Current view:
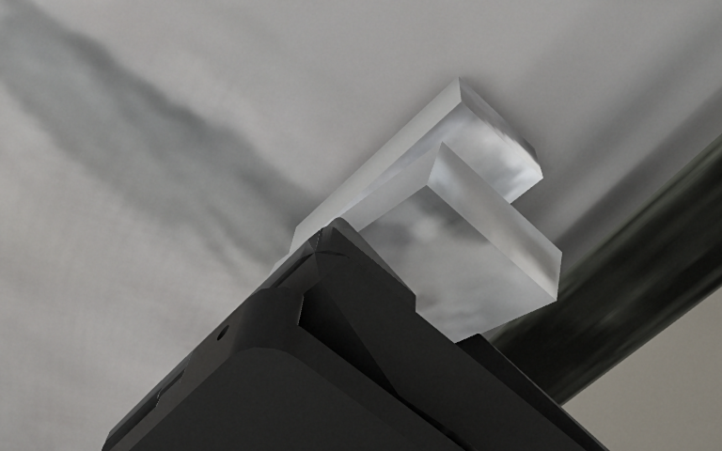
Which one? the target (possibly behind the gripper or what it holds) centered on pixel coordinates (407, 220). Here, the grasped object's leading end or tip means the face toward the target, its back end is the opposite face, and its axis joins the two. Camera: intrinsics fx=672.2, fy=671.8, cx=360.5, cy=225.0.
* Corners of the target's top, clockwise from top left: (285, 258), (461, 99), (545, 178), (365, 316)
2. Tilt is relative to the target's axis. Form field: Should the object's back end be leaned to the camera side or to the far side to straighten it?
The back end should be leaned 9.0° to the camera side.
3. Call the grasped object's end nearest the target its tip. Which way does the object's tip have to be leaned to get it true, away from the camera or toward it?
Away
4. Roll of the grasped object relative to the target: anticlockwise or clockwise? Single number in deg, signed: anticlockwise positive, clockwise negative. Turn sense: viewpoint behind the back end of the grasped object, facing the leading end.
0.6
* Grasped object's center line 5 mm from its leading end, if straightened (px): (404, 269)
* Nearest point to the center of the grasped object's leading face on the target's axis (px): (406, 253)
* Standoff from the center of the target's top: 17.3 mm
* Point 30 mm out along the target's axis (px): (406, 281)
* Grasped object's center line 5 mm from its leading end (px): (400, 270)
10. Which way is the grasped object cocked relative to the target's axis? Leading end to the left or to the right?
Right
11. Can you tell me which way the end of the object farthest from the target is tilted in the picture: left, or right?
Left
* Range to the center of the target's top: 21.0 cm
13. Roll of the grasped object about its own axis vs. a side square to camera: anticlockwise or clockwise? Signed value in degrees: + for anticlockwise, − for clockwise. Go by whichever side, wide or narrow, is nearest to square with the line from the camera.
-29.4
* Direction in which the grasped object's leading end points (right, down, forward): [0.29, -0.66, 0.69]
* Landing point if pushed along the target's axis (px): (405, 225)
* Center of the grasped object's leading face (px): (404, 258)
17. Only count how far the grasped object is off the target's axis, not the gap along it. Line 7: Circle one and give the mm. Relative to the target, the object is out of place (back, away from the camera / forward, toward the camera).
Back, away from the camera, 1.7 mm
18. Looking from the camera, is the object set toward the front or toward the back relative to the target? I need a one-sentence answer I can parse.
It is set toward the back.
